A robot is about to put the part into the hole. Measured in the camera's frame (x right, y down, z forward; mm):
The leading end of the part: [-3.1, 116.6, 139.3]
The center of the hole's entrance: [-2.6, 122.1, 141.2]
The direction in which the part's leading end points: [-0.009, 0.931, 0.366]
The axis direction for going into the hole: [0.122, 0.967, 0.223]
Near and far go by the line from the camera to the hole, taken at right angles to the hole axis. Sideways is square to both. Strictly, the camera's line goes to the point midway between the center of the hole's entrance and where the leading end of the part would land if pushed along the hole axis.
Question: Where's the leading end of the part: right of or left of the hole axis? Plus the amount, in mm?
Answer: 0 mm

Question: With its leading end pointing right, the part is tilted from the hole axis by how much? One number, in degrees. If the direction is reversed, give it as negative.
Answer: -5.7

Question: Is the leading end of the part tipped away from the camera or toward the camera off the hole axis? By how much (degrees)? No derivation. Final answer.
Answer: Away, 9.8°

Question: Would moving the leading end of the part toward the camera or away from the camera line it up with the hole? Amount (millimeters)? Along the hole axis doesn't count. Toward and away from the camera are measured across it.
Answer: Away, 1 mm
